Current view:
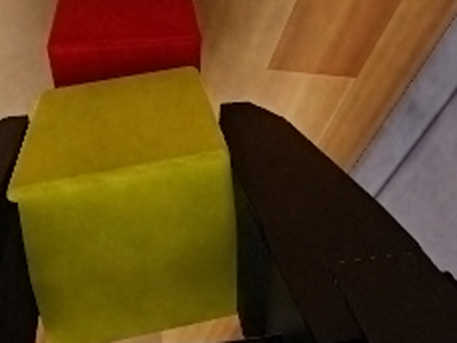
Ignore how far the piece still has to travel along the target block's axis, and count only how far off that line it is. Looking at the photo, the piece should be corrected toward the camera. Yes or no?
Yes
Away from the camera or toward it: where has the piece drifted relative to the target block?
Away from it
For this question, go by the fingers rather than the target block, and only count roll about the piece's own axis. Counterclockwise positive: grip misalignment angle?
+6°
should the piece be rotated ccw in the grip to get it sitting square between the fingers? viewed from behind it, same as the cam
no
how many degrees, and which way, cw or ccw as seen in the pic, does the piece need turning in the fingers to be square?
6° cw
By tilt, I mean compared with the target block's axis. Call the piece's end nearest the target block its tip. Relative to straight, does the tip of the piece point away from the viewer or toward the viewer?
away
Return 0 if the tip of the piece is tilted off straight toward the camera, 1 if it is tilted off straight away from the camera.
1
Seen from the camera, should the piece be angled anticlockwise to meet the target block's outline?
No
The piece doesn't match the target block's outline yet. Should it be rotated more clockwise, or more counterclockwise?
It should be rotated more clockwise.
